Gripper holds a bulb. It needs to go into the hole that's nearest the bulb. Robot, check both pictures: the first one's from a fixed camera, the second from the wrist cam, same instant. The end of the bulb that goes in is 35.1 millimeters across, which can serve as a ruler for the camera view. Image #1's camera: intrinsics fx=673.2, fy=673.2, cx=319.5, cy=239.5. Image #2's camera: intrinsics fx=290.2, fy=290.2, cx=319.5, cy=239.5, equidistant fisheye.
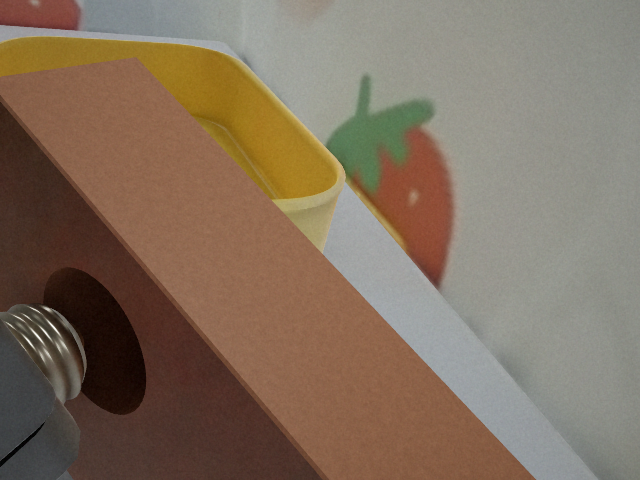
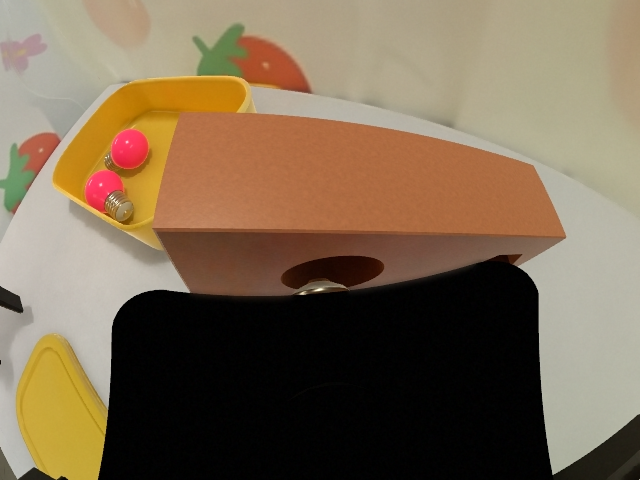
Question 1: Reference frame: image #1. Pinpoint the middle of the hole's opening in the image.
[92, 342]

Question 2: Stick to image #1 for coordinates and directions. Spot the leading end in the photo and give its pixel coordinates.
[77, 334]

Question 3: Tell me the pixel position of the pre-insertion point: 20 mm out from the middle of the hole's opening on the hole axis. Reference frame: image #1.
[10, 383]

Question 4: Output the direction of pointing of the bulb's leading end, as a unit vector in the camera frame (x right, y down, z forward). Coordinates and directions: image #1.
[0.60, -0.36, 0.72]

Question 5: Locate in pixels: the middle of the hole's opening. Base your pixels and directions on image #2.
[332, 276]

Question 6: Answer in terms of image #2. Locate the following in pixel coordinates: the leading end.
[318, 279]

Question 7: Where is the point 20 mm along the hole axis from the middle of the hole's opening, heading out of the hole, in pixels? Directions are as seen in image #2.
[339, 331]

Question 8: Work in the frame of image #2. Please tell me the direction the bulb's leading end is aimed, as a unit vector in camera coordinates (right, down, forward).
[-0.11, -0.92, 0.38]

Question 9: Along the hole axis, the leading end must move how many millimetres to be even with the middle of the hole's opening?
0.0 mm

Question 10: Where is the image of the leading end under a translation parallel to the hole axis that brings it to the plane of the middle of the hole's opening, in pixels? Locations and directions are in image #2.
[318, 279]

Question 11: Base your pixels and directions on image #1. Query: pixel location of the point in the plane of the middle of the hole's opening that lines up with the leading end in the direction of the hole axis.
[77, 334]

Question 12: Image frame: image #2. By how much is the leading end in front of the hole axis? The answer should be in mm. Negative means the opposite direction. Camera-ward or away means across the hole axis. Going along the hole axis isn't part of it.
-1.6

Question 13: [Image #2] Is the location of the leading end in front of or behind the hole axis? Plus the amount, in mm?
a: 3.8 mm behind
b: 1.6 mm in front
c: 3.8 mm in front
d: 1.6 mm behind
d

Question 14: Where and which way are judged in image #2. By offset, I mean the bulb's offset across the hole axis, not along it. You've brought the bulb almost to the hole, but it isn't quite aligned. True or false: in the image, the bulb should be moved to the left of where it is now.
False

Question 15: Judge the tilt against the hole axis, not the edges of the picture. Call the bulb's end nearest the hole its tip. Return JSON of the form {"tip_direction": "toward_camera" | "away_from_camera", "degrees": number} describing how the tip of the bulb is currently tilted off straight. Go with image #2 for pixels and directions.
{"tip_direction": "toward_camera", "degrees": 3}

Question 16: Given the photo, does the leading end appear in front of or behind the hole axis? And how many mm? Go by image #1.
behind, 4.6 mm

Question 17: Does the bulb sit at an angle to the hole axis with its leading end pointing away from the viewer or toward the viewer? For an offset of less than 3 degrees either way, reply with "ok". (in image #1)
ok
